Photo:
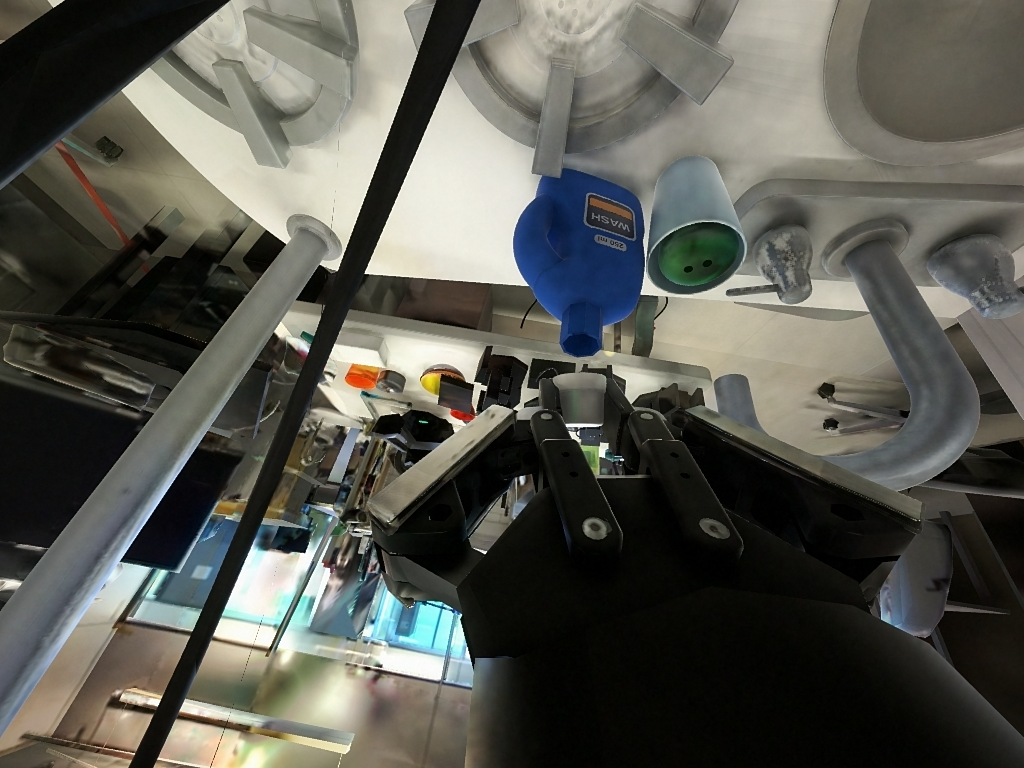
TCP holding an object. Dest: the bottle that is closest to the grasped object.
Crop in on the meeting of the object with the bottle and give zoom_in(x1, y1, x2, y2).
zoom_in(490, 280, 660, 450)
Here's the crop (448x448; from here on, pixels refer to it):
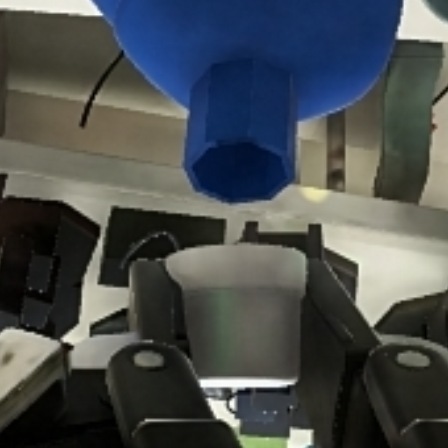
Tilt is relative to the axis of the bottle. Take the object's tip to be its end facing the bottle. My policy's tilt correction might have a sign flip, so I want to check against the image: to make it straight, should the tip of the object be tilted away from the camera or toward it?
The tip should be tilted away from the camera.
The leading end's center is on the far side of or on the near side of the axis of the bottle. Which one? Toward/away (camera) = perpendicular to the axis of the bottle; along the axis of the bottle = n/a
far side
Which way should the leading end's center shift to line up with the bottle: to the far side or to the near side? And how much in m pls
0.0102 m to the near side
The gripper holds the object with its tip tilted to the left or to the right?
The tip is tilted to the left.
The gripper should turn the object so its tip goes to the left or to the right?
So the tip goes to the right.
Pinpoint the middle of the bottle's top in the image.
[239, 172]
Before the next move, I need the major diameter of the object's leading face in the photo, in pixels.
141
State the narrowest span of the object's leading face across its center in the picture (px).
29
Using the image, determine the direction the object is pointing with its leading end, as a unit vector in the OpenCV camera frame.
[0.02, -0.98, 0.19]
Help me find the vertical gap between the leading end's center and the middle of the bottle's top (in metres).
0.0121
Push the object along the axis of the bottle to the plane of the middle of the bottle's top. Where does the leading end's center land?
[237, 205]
